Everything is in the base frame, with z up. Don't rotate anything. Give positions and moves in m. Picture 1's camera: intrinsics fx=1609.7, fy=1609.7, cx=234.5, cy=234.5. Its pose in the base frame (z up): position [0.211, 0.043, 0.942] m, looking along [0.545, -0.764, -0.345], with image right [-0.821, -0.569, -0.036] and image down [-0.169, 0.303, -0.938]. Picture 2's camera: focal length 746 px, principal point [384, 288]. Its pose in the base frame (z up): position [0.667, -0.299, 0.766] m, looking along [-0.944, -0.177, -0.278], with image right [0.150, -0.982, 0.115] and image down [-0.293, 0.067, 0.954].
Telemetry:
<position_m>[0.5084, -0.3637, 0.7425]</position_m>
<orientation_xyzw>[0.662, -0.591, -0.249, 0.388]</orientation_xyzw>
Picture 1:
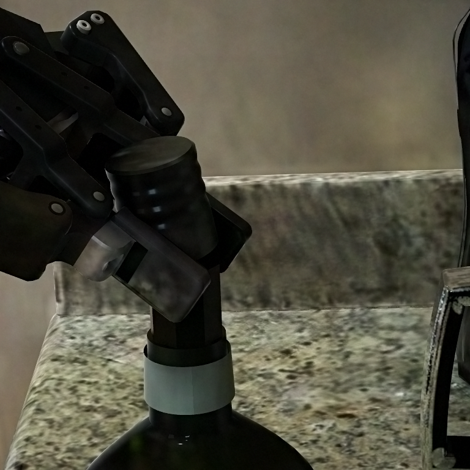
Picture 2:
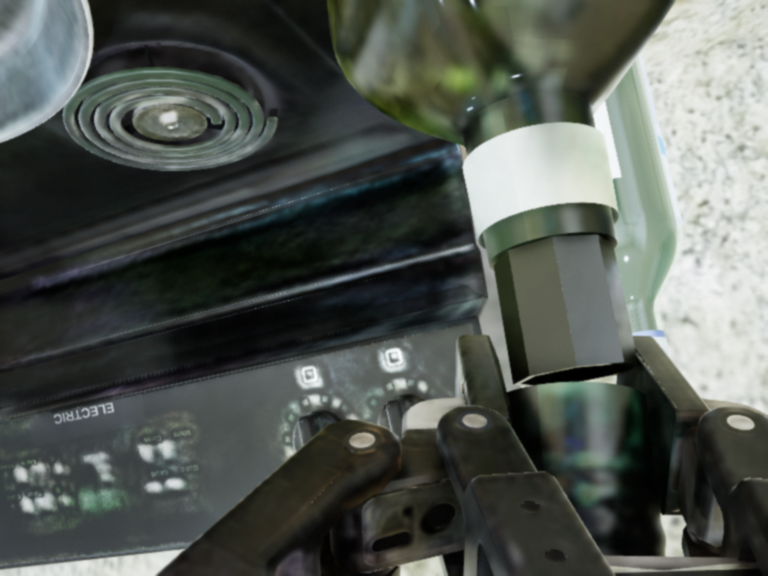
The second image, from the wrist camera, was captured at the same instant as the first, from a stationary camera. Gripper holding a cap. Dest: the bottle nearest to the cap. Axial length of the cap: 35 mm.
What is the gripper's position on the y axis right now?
-0.3637

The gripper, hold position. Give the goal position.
[0.5084, -0.3637, 0.7425]

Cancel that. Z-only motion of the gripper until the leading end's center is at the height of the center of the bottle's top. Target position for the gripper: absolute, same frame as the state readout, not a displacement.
[0.5084, -0.3637, 0.7368]
